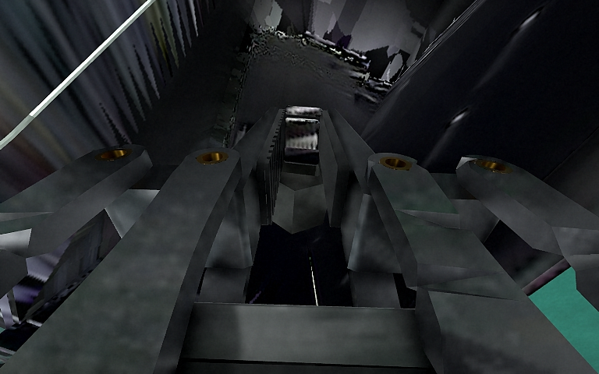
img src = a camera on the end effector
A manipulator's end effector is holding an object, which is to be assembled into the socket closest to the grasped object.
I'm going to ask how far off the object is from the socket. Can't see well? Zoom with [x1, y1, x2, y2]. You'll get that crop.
[230, 80, 360, 210]
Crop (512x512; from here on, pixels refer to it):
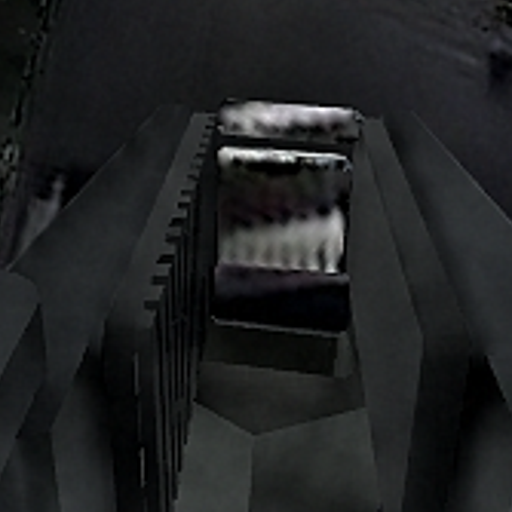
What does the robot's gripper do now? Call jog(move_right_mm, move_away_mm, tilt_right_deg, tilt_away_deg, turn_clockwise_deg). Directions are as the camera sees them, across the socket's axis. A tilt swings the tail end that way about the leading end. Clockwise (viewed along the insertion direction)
jog(-0.2, 0.4, 0, -17, 0)
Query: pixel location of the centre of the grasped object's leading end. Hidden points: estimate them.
x=275, y=321
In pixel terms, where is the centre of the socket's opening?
x=273, y=334
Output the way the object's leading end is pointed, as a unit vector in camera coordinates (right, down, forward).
[-0.08, 0.89, 0.45]
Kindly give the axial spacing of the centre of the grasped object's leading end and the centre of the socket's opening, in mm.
2.5 mm
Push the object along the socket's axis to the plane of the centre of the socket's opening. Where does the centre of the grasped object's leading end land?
x=274, y=335
